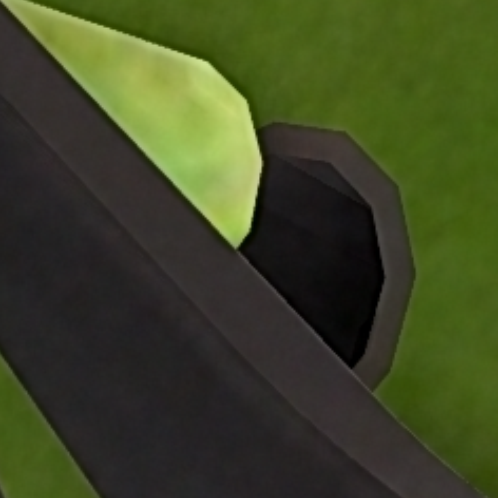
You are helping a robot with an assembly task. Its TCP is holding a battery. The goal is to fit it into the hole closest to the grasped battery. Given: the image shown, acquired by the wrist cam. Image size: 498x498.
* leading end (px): (167, 181)
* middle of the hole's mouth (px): (261, 291)
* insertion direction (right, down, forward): [0.61, 0.43, 0.66]
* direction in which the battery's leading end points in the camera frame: [0.60, 0.28, 0.75]
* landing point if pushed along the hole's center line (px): (281, 240)
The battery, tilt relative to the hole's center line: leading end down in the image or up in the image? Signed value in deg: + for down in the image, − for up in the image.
-8
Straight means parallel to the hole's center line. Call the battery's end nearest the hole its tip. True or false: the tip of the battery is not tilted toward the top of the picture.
False
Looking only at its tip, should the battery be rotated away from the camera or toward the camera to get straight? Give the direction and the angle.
Toward the camera, 6°
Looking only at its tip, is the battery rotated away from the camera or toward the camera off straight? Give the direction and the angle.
Away from the camera, 6°
